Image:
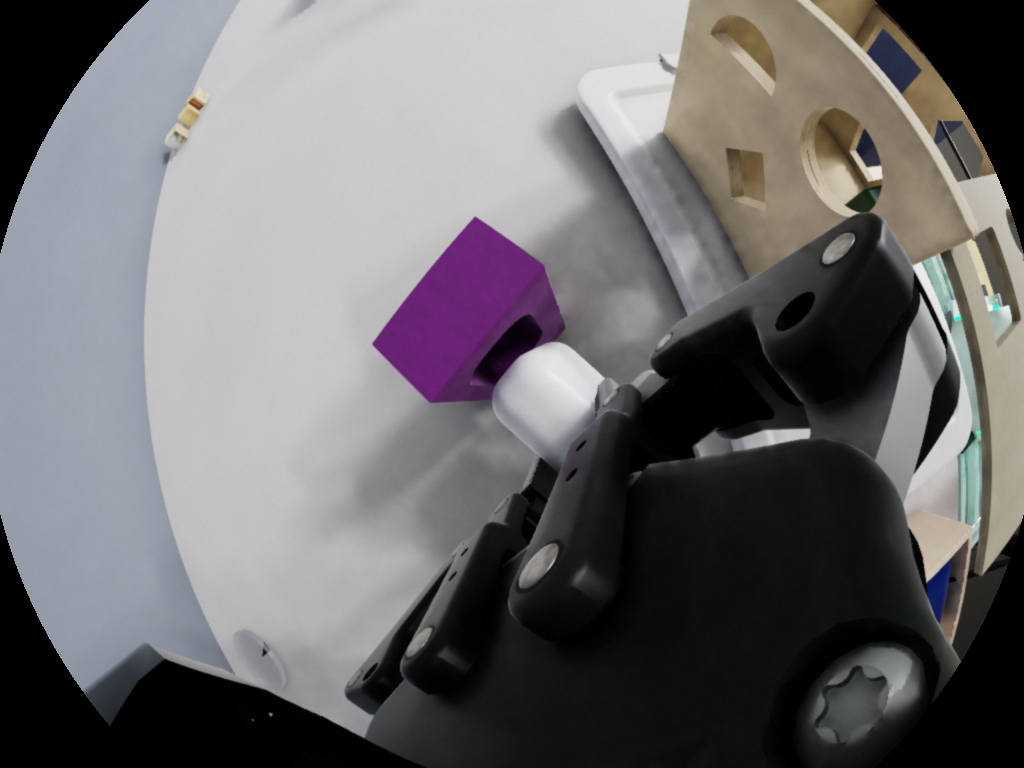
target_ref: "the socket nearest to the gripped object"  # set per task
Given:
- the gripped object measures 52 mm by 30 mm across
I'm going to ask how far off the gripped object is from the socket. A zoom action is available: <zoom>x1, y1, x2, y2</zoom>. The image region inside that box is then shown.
<zoom>440, 230, 640, 430</zoom>
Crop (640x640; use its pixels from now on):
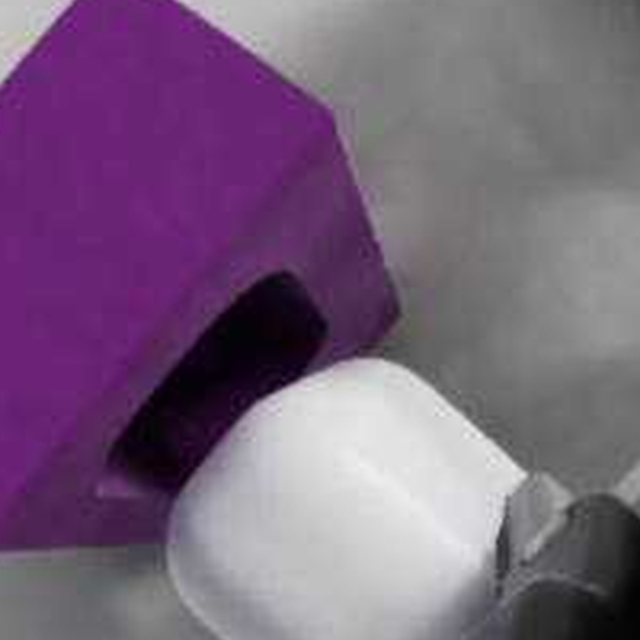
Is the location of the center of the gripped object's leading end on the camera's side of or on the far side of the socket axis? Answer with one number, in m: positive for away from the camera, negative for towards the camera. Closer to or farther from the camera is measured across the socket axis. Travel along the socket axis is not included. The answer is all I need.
-0.0024
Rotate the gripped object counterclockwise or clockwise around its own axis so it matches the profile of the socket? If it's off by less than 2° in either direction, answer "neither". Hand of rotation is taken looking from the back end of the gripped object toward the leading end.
Clockwise
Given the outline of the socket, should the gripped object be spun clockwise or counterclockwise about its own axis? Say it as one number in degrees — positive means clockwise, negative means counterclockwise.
+13
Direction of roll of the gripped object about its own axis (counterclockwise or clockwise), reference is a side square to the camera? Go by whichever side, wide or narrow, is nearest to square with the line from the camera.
Counterclockwise
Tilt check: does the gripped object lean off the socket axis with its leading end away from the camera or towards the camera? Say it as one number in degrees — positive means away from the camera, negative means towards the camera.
-5
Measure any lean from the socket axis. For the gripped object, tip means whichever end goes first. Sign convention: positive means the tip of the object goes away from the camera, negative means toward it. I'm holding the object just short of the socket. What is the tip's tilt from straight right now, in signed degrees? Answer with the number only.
-5
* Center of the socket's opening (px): [226, 400]
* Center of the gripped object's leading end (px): [253, 426]
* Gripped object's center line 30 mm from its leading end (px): [441, 595]
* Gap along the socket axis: 0.0051 m
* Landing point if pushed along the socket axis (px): [221, 398]
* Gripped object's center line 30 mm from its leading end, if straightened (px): [444, 593]
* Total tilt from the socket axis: 5°
